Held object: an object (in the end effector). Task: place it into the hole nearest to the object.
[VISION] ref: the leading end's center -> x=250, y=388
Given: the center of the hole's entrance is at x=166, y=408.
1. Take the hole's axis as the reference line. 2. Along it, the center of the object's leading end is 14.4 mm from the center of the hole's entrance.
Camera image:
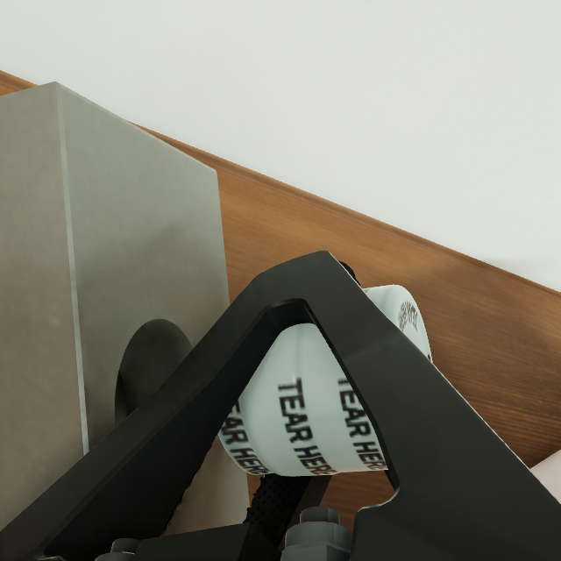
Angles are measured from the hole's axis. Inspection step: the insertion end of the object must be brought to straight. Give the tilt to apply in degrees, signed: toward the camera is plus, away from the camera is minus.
8°

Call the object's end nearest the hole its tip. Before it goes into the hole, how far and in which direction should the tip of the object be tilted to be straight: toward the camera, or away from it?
8° toward the camera

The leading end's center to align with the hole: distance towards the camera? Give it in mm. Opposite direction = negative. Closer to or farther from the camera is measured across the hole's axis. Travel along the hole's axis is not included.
7.0

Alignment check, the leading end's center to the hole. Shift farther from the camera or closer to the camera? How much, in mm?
7.0 mm closer

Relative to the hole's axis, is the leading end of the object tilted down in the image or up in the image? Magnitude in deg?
1 deg down

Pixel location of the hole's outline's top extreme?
x=163, y=319

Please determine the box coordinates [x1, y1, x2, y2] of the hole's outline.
[114, 318, 205, 504]

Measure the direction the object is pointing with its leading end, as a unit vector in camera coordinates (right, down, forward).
[-0.90, 0.16, 0.41]

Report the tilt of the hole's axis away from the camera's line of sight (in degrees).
61

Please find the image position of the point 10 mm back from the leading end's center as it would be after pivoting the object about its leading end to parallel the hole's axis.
x=299, y=385

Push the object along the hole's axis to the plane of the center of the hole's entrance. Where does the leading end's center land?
x=183, y=394

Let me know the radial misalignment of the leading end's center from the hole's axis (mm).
7.5
